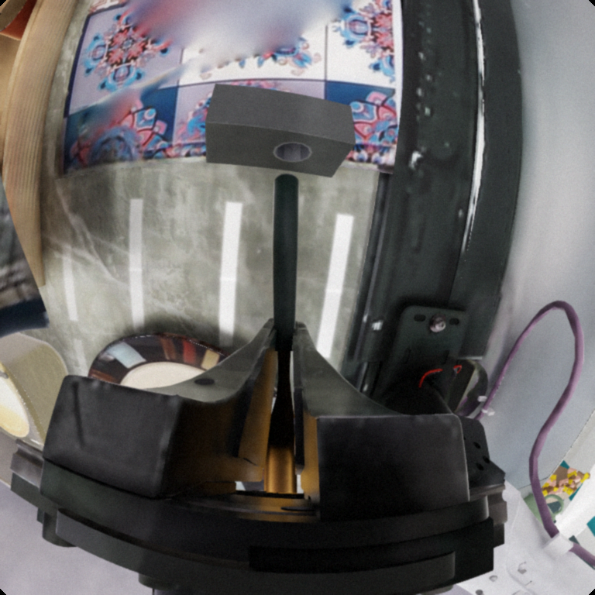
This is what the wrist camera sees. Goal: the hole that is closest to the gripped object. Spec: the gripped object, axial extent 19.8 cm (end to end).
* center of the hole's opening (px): [292, 152]
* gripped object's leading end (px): [286, 176]
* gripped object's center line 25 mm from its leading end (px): [285, 218]
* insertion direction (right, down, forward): [0.01, -0.99, 0.16]
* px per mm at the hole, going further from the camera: 1.2
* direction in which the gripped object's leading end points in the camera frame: [0.01, -0.99, 0.16]
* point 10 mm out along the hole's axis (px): [292, 167]
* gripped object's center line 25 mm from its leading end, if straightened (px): [285, 218]
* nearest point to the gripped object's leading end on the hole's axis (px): [292, 165]
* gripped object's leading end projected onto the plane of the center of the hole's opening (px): [287, 163]
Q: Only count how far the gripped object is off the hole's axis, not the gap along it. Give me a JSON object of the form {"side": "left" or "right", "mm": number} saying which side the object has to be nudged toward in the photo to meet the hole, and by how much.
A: {"side": "right", "mm": 3}
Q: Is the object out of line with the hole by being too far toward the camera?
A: No
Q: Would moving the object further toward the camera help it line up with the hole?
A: Yes
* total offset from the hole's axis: 11 mm
